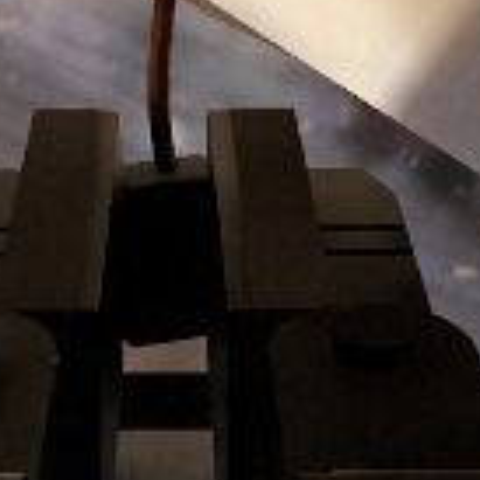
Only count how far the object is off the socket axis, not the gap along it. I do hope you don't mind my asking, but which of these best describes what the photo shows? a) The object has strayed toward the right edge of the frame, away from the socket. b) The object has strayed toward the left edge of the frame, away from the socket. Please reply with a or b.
a

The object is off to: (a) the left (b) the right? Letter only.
b

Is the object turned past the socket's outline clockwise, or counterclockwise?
counterclockwise

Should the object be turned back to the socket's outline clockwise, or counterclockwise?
clockwise

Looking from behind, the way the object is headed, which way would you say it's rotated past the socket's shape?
Counterclockwise.

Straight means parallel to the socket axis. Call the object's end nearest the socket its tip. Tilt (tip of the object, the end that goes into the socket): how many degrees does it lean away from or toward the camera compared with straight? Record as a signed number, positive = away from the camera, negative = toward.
-5°

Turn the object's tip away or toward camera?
away

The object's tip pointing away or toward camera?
toward

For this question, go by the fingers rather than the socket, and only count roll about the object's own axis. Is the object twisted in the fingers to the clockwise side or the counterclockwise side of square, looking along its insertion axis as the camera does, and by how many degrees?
the counterclockwise side, 18 degrees

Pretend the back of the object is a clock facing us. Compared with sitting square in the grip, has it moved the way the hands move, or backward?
It has moved backward, 18°.
